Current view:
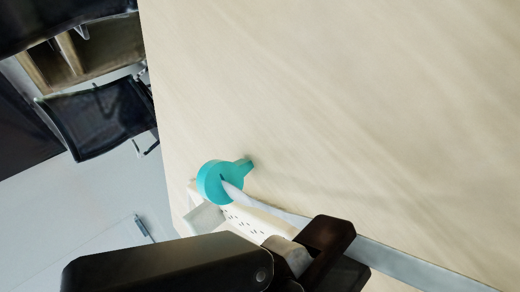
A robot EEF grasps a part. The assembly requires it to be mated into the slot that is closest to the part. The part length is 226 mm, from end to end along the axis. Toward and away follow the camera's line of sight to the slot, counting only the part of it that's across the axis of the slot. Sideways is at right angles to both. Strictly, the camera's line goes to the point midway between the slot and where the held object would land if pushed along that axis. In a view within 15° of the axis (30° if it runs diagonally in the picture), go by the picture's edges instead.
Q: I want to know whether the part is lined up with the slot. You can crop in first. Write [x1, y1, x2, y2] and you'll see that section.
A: [200, 160, 300, 260]
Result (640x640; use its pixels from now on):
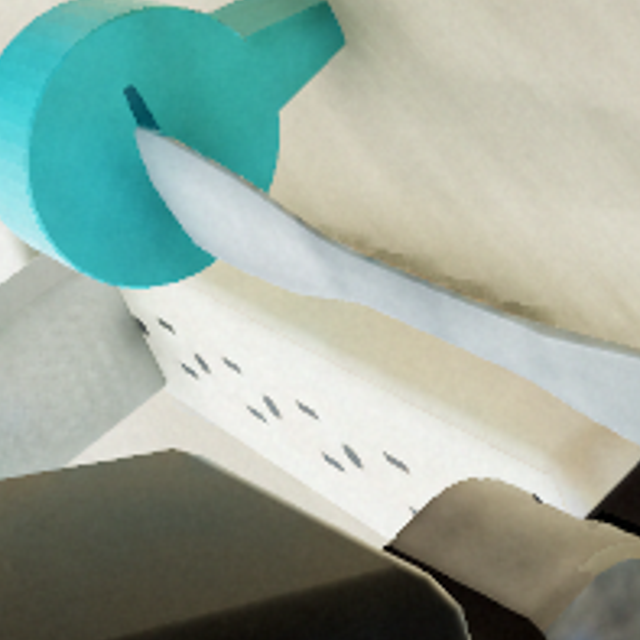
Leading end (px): (156, 178)
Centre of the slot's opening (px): (160, 148)
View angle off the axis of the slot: 29.0 deg
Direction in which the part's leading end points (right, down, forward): [-0.51, -0.03, 0.86]
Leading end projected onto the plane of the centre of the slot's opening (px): (147, 175)
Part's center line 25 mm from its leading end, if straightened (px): (235, 211)

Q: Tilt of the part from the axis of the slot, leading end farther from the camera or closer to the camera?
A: Farther

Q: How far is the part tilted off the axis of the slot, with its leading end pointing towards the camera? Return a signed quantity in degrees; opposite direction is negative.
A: -3.6

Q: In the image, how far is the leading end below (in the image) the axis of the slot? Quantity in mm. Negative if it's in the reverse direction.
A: 5

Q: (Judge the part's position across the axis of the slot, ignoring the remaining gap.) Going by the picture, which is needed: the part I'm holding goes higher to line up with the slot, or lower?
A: higher
